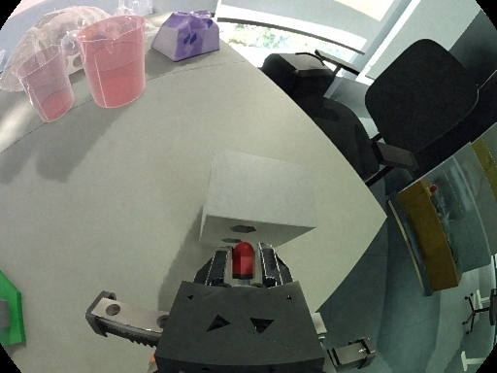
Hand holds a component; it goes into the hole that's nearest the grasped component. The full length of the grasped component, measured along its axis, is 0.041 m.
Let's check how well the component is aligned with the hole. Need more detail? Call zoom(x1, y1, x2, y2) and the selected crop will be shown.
zoom(190, 220, 290, 320)
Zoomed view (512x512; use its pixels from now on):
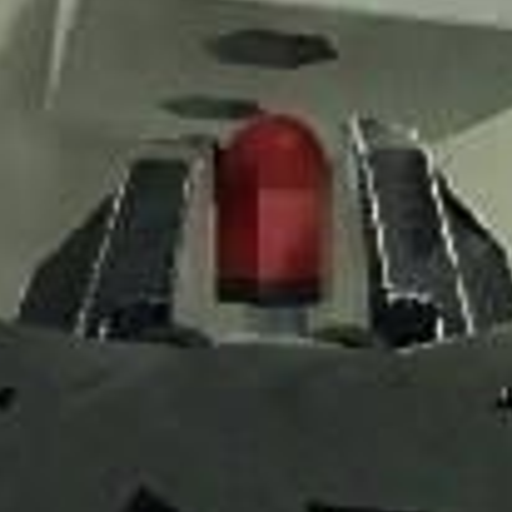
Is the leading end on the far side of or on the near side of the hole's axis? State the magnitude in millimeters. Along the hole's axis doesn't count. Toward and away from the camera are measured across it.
Hard to tell from this view: probably between 0.0 mm and 11.0 mm to the far side. I'd look again from closer, or from another side.
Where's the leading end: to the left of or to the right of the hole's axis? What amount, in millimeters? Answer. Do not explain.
0.9 mm right
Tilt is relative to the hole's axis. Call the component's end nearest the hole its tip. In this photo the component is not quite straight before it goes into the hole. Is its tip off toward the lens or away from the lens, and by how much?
Toward the lens, 8°
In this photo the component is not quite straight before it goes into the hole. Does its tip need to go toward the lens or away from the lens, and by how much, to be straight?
Away from the lens, 8°
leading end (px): x=274, y=113
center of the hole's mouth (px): x=270, y=50
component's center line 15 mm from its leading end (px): x=274, y=225
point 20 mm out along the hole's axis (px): x=263, y=201
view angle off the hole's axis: 74°
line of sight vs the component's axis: 86°
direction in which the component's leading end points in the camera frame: [-0.01, -0.94, 0.34]
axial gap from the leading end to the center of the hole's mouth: 7.5 mm
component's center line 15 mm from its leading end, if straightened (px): x=269, y=225
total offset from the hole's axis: 4.1 mm
